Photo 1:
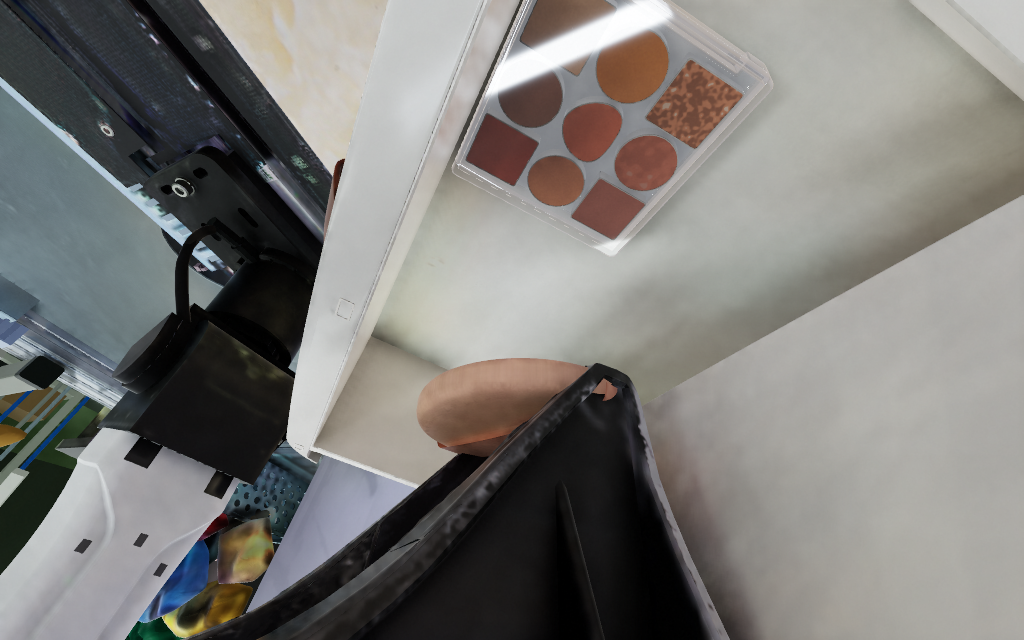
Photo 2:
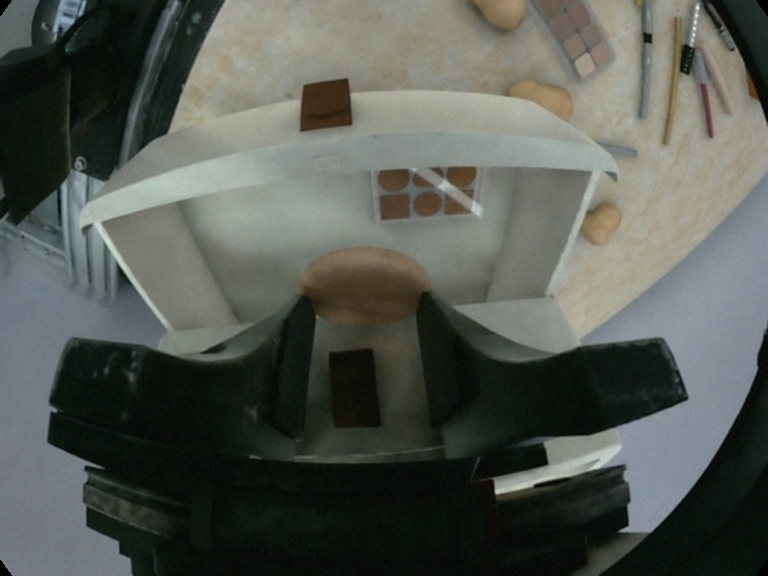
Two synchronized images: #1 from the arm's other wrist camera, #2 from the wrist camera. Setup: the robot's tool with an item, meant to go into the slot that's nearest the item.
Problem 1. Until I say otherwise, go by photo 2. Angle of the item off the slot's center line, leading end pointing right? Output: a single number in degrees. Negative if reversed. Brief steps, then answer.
Leading end at x=365, y=283
10 mm back along its center line: x=365, y=303
If it were straight, that would be at x=366, y=300
The difference has a component of 1.0 px left
At about 2.33 px/mm, that's 1.0 / 2.33 = 0.4 mm
Its tail end leans asin(0.4 / 10) = 2° that way, so its leading end points right
Final answer: +2

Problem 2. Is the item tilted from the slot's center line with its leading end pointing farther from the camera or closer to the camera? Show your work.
If it were straight, the item would be seen about 46° from end-on
It's seen about 59° from end-on
Its tail end leans 59 - 46 = 13° farther from the camera, so its leading end points closer to the camera
Final answer: closer

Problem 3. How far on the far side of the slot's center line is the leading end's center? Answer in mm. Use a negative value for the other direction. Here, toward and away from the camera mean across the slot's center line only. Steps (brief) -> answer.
Photo 2: leading end at x=365, y=283, slot at x=342, y=258
Photo 1: leading end at x=525, y=401, slot at x=496, y=375
Let g be the gap along the axis, d the offset away from photo 2's camera, and s the offset to the right in photo 2
s ≈ 9.9 mm
In photo 2 it looks 11.5 mm out along the axis: 0.66 g + 0.75 d - 0.04 s = 11.5
In photo 1 it looks 9.7 mm across the axis (right is positive): 0.93 d + 0.37 s = 9.7
Solving: g = 10.6 mm, d = 6.5 mm
Final answer: +6.5
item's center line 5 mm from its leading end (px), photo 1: x=524, y=418
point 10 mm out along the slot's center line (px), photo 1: x=488, y=403
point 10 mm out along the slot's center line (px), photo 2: x=342, y=273
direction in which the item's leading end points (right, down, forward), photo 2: [-0.04, -0.86, 0.51]
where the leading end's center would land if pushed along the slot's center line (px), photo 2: x=364, y=267
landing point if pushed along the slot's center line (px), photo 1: x=531, y=371

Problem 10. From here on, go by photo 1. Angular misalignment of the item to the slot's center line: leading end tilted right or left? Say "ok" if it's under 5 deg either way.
left

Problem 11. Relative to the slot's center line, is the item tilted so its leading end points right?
no
